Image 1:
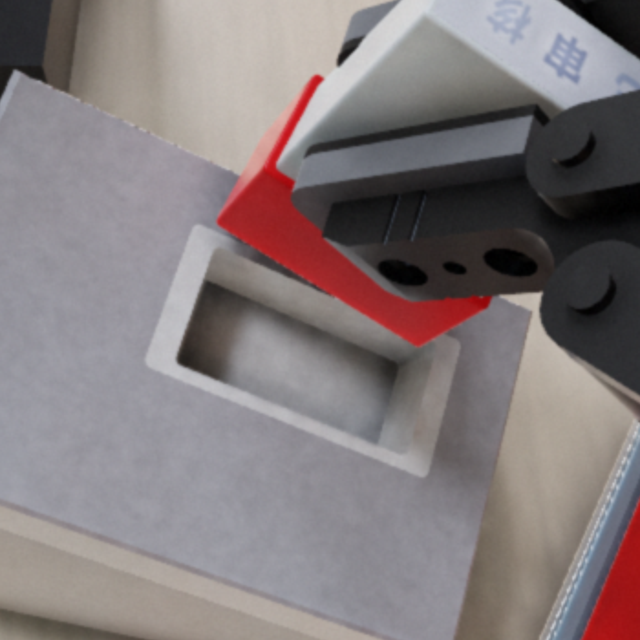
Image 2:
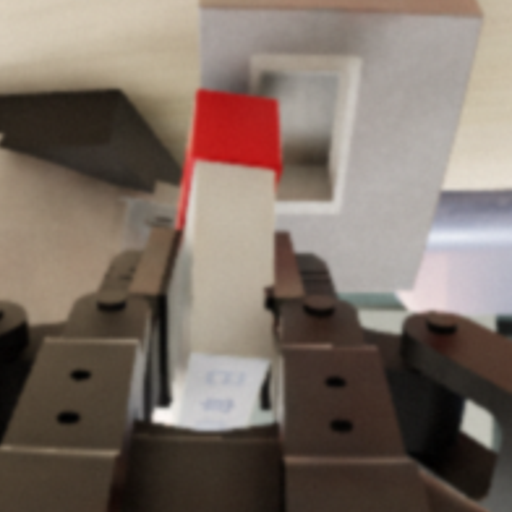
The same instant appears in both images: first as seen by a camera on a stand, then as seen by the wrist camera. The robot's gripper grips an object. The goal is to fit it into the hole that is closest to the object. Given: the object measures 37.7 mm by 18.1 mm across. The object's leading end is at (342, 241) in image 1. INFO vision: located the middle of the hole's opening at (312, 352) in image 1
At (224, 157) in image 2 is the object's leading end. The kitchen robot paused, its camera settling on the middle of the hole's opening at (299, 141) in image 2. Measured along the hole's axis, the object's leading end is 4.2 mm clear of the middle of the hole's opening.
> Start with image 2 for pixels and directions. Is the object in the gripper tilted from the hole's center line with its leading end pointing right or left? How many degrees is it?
0°
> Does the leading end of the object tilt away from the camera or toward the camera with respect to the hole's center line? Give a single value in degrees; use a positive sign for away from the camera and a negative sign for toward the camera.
-1
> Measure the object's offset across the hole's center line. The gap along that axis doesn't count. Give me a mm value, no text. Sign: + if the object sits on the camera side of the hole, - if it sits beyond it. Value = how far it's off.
-0.8
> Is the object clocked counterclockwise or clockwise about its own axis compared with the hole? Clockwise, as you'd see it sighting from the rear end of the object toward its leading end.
Clockwise
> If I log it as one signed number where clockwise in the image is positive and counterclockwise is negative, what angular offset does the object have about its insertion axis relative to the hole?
9°
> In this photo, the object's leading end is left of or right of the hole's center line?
Left
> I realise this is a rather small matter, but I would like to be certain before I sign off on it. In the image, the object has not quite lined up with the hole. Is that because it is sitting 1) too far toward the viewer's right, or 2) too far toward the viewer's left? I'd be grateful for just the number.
2
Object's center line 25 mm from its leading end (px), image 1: (411, 183)
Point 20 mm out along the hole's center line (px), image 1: (366, 318)
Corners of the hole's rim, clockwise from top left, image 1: (215, 244), (437, 343), (407, 457), (173, 362)
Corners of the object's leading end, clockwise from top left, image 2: (196, 87), (279, 98), (249, 218), (177, 209)
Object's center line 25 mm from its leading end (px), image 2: (222, 237)
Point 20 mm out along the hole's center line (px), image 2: (305, 199)
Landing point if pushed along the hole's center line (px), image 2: (225, 146)
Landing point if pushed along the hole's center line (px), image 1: (331, 250)
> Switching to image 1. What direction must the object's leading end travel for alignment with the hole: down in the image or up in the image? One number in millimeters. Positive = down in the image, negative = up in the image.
17.3
